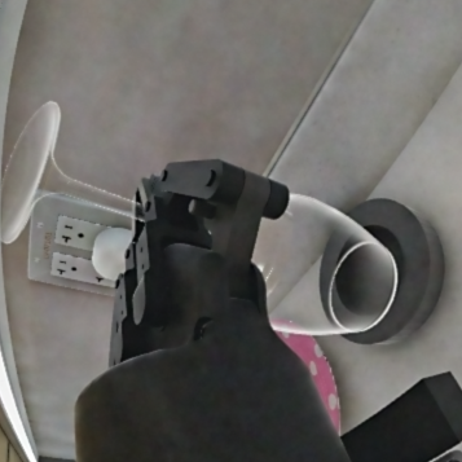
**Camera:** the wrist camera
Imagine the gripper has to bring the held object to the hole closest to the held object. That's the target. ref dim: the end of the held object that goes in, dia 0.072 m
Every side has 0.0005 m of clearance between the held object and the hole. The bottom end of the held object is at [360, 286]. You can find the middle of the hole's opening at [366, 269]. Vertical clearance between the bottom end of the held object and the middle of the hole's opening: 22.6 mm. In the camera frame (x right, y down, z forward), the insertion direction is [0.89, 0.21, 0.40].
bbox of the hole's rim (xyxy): [335, 224, 404, 316]
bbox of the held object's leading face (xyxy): [329, 241, 397, 332]
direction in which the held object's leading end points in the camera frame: [0.89, 0.32, 0.33]
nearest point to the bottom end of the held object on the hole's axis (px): [347, 266]
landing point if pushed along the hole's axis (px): [379, 289]

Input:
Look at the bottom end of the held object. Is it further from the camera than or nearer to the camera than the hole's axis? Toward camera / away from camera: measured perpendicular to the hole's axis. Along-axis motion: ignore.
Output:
nearer

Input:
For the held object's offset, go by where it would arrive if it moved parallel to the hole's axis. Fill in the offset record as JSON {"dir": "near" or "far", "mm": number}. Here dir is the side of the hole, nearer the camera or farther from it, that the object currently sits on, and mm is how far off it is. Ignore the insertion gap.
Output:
{"dir": "near", "mm": 17.2}

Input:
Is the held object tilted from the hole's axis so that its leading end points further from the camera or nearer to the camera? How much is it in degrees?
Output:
nearer, 3.2°
